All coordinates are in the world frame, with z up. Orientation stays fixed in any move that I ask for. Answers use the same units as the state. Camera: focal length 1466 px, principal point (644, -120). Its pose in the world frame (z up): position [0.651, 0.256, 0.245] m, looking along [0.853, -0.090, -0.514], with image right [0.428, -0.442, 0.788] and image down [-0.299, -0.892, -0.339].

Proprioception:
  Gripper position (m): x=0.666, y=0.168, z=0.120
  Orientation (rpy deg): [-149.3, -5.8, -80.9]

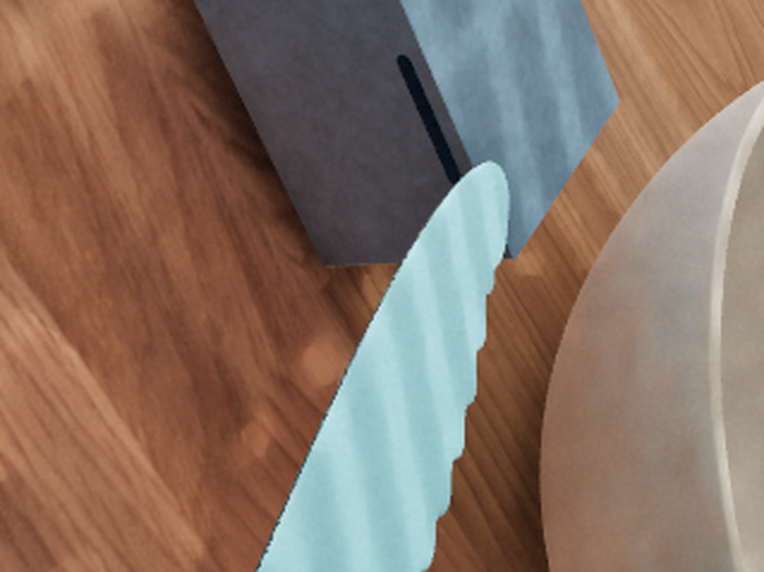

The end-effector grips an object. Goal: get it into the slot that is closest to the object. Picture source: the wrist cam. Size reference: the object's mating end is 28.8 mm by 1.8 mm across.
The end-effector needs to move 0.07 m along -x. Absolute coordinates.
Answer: x=0.596, y=0.168, z=0.120
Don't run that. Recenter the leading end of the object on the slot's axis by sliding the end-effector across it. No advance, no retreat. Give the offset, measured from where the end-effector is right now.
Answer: x=-0.002, y=0.015, z=-0.011
